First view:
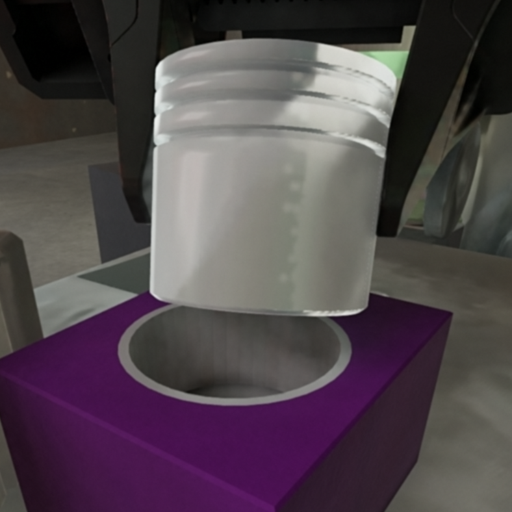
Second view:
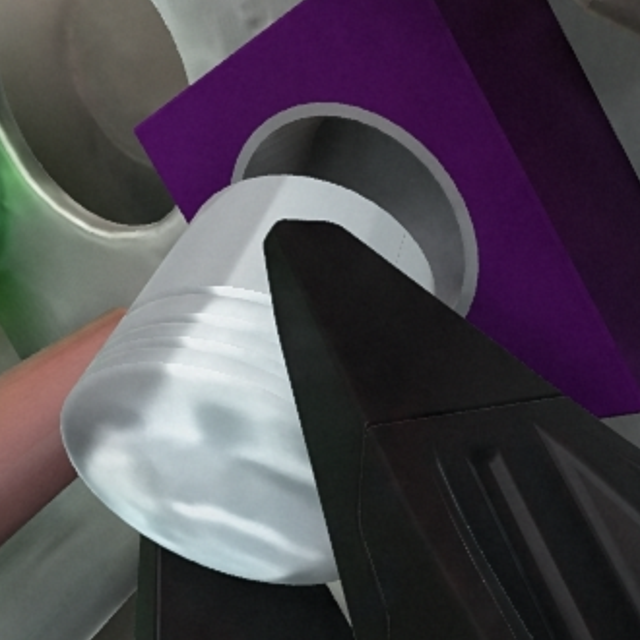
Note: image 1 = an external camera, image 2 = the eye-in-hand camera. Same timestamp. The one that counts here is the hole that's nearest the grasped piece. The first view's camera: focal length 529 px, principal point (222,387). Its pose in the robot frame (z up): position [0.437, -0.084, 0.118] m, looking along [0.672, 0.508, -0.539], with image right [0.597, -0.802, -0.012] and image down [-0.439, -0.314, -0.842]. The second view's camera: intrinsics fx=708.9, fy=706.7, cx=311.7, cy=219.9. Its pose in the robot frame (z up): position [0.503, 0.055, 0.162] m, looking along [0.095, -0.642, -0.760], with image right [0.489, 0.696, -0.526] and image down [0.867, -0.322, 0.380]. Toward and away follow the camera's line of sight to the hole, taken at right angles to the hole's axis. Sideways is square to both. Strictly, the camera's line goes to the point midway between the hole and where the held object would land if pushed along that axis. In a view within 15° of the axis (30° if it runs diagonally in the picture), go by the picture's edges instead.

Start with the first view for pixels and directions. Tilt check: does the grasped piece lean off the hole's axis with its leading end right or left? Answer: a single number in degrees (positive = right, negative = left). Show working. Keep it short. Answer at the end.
Leading end at (257,302)
30 mm back along its center line: (269,147)
If it were straight, that would be at (261,146)
The difference has a component of 9.6 px right
At about 5.34 px/mm, that's 9.6 / 5.34 = 1.8 mm
Its tail end leans asin(1.8 / 30) = 3° that way, so its leading end points left
Answer: -3
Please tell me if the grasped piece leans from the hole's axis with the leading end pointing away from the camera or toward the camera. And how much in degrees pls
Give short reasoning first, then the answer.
If it were straight, the grasped piece would be seen about 67° from end-on
It's seen about 85° from end-on
Its tail end leans 85 - 67 = 18° away from the camera, so its leading end points toward the camera
Answer: 18° toward
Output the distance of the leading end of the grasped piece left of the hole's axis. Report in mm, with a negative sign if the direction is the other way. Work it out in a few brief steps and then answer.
Leading end at (257,302), hole at (234,340)
Gap along the axis ≈ 9.0 mm
Pushed straight in, it lands at (256,340)
Its miss has a component of 22.0 px right
Scale that way ≈ 4.56 px/mm
Offset = 22.0 / 4.56 = 4.8 mm
Answer: -4.8
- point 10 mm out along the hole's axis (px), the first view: (234,297)
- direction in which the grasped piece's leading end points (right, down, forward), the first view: [-0.06, 0.97, 0.25]
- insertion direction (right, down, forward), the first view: [0.01, 0.84, 0.54]
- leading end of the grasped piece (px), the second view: (307,282)
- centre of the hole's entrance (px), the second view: (342,240)
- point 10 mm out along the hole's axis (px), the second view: (312,264)
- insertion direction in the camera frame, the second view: [0.53, -0.38, 0.76]
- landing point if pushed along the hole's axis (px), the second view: (333,260)
